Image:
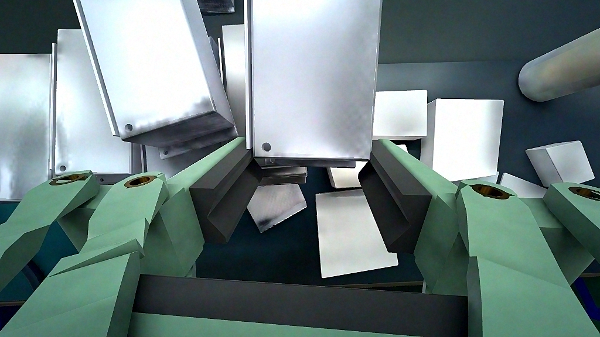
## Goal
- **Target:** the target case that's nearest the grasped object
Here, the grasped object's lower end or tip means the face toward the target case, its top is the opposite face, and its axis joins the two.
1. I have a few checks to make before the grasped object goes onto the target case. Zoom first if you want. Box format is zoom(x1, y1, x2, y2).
zoom(190, 0, 490, 300)
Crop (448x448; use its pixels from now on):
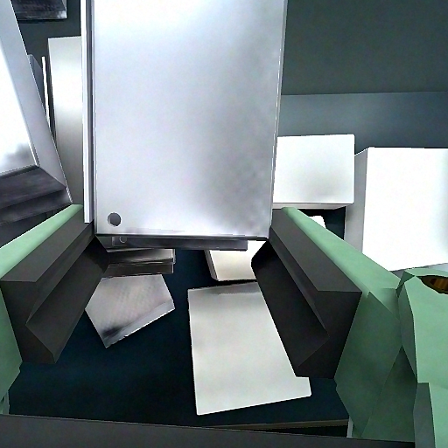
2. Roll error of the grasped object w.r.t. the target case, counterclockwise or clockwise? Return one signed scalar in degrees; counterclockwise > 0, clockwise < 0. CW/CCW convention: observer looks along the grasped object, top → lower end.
-6
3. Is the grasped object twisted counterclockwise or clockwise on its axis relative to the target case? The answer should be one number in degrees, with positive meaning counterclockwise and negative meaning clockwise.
-6
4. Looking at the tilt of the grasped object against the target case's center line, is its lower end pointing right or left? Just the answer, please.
Right
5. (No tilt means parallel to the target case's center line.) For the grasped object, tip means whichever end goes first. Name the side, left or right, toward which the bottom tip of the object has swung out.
right
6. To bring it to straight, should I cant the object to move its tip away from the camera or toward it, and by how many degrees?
Tip toward the camera, 8°
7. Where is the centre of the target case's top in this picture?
(110, 140)
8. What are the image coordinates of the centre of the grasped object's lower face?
(182, 101)
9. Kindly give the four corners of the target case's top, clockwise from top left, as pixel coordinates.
(45, 36), (156, 28), (175, 244), (62, 254)
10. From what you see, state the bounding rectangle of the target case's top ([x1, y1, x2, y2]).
[45, 28, 175, 254]
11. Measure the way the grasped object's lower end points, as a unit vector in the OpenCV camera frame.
[0.08, -0.14, 0.99]
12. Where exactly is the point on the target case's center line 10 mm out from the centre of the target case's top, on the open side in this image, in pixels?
(105, 130)
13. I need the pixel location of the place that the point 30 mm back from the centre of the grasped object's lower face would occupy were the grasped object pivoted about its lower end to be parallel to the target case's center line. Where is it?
(191, 40)
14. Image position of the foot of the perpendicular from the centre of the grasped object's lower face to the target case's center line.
(98, 112)
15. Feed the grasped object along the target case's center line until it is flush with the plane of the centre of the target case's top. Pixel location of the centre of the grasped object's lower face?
(178, 131)
